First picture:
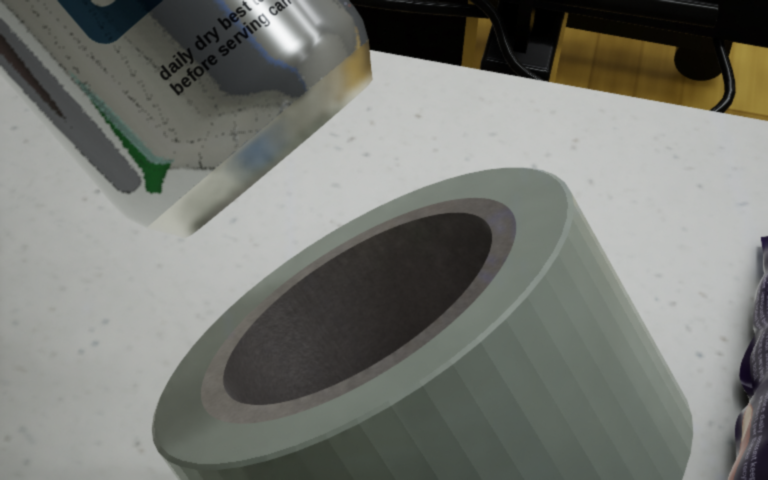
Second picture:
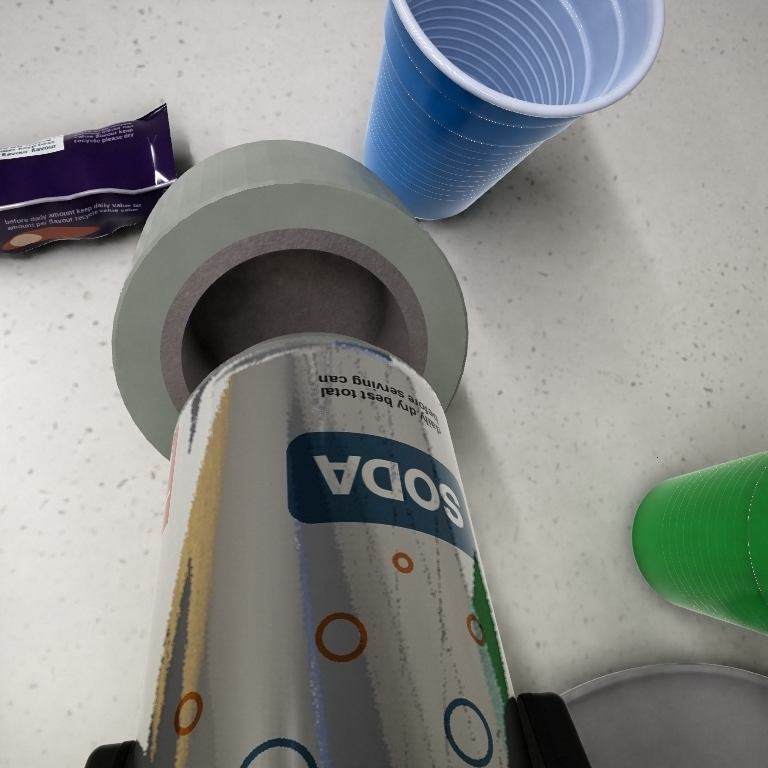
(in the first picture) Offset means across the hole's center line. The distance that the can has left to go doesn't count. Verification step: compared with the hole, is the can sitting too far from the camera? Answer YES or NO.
NO

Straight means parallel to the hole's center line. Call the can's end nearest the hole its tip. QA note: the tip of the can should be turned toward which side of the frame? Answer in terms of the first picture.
Left

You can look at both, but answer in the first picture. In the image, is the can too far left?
No

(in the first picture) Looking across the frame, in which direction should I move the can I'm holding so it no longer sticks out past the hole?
To the left.

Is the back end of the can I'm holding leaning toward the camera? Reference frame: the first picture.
No.

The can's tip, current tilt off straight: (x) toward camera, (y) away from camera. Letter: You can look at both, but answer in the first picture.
x

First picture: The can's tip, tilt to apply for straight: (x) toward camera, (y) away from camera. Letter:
y
